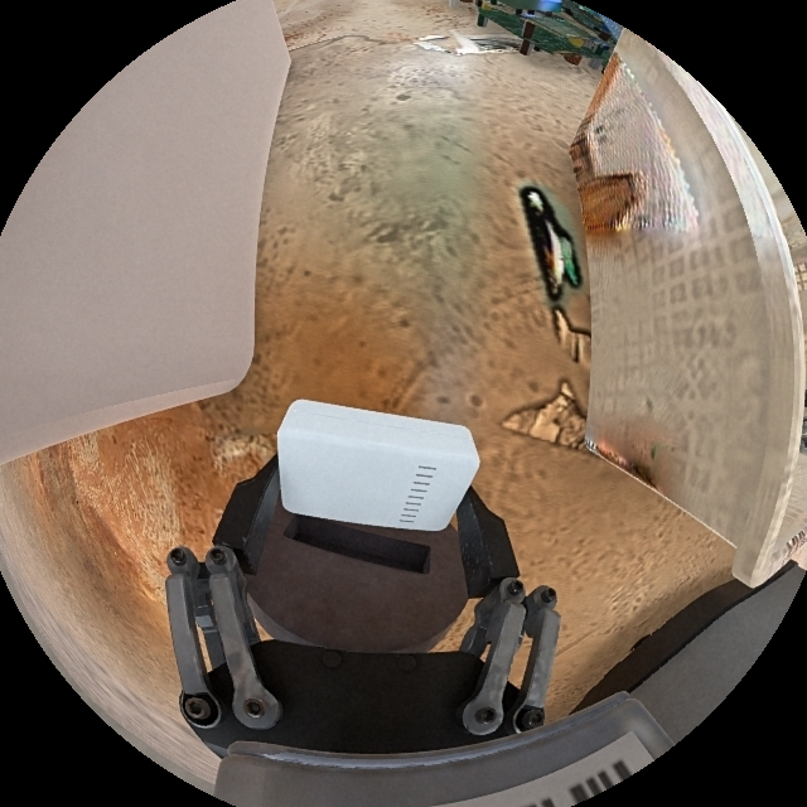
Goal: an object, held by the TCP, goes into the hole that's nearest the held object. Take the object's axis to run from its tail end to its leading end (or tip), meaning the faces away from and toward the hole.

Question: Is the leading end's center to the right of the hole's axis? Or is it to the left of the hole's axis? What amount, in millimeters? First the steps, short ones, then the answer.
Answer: Leading end at (365, 508), hole at (358, 543)
Gap along the axis ≈ 26.7 mm
Pushed straight in, it lands at (358, 544)
Its miss has a component of 0.6 px to the right
Scale that way ≈ 1.83 px/mm
Offset = 0.6 / 1.83 = 0.3 mm
Answer: right, 0.3 mm
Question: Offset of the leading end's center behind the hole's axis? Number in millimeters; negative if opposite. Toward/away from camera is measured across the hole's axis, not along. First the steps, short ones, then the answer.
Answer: Leading end at (365, 508), hole at (358, 543)
Gap along the axis ≈ 26.7 mm
Pushed straight in, it lands at (358, 544)
Its miss has a component of 0.8 px toward the viewer
Scale that way ≈ 1.24 px/mm
Offset = 0.8 / 1.24 = 0.6 mm
Answer: -0.6
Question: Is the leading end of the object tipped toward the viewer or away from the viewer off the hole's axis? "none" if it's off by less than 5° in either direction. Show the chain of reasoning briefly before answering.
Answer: If it were straight, the object would be seen about 52° from end-on
It's seen about 38° from end-on
Its tail end leans 52 - 38 = 14° toward the viewer, so its leading end points away from the viewer
Answer: away
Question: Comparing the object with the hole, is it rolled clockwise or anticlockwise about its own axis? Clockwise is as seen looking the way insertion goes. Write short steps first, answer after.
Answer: Across its leading end, its midline runs from (291, 495) to (438, 515)
Matched to the hole, that would run from (295, 485) to (438, 526)
So it's rolled about 11° anticlockwise
Answer: anticlockwise
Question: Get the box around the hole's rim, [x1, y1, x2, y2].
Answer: [281, 511, 430, 575]
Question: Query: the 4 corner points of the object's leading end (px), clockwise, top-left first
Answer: (295, 480), (436, 500), (440, 532), (286, 512)
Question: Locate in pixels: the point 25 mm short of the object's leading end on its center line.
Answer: (373, 474)
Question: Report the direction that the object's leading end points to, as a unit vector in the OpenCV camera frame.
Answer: [-0.22, 0.83, 0.52]
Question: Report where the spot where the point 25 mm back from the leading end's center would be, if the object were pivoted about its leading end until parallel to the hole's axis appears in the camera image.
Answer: (374, 466)
